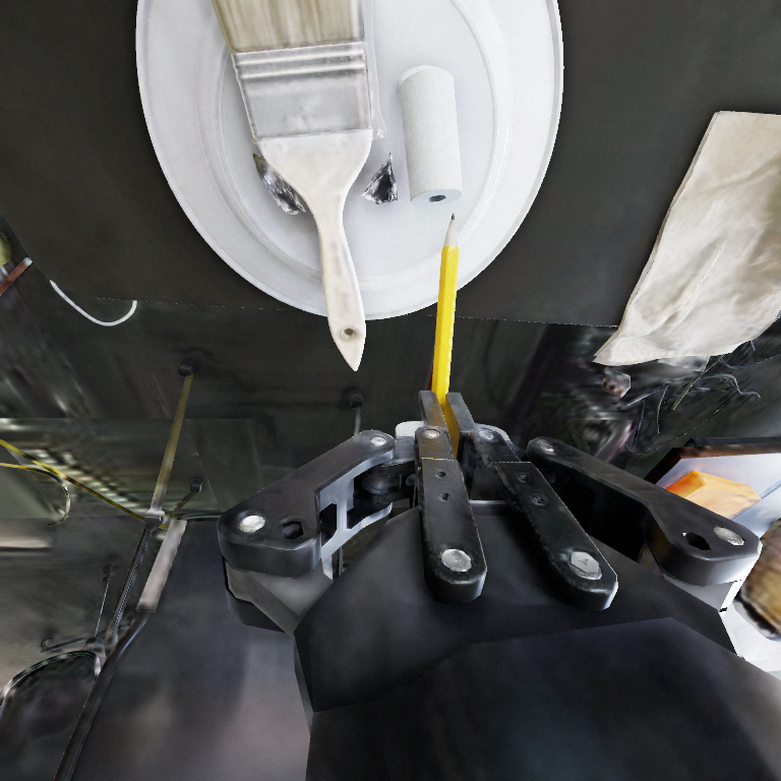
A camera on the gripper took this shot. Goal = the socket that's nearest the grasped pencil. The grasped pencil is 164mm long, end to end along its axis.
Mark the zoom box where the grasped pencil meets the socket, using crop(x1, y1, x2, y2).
crop(400, 180, 520, 300)
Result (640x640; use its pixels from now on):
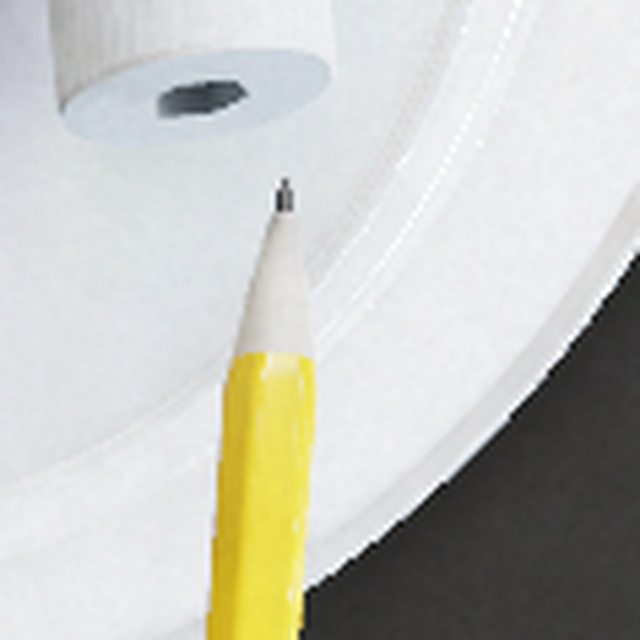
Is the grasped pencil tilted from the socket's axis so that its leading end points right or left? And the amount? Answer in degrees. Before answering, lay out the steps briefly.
Leading end at (286, 178)
30 mm back along its center line: (255, 578)
If it were straight, that would be at (320, 575)
The difference has a component of 65.5 px left
At about 12.79 px/mm, that's 65.5 / 12.79 = 5.1 mm
Its back end leans asin(5.1 / 30) = 10° that way, so its leading end points right
Final answer: 10° right
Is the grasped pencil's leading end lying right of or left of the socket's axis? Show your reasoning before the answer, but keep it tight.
Leading end at (286, 178), socket at (196, 99)
Gap along the axis ≈ 7.2 mm
Pushed straight in, it lands at (277, 79)
Its miss has a component of 83.8 px right
Scale that way ≈ 13.21 px/mm
Offset = 83.8 / 13.21 = 6.3 mm
Final answer: Right
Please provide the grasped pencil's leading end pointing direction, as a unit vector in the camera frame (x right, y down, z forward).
[0.05, -0.98, -0.17]
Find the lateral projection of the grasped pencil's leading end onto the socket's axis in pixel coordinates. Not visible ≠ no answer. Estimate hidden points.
(205, 197)
